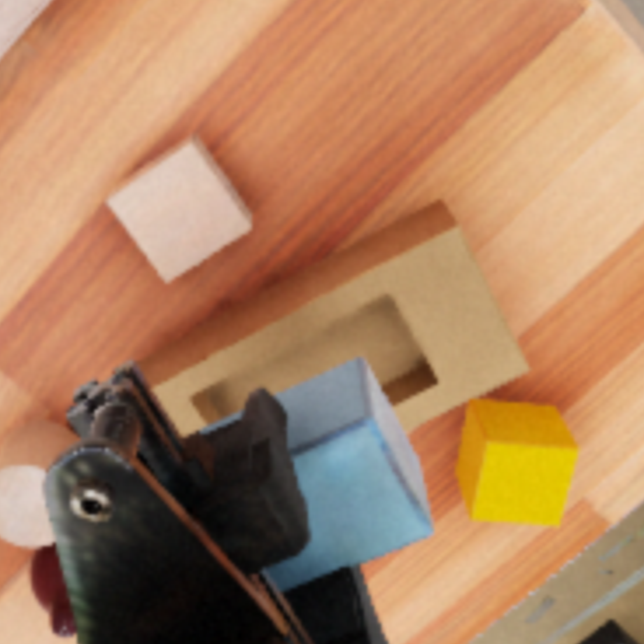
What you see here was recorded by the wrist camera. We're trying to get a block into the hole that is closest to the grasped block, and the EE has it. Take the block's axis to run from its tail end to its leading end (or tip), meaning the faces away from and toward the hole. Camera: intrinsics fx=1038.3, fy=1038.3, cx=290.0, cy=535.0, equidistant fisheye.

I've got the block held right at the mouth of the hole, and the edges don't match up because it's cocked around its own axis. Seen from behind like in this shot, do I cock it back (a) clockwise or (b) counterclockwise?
b
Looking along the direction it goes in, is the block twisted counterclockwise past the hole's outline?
No.
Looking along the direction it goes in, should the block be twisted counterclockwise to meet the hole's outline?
Yes.
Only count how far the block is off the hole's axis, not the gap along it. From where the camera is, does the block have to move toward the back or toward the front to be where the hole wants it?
back
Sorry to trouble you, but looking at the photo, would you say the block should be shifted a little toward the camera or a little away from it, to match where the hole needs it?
away
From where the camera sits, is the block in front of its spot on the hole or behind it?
in front
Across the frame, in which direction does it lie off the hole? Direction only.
left
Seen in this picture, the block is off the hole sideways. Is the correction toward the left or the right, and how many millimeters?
Toward the right, 13.7 mm
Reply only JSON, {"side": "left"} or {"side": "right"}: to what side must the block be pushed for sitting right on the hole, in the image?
{"side": "right"}
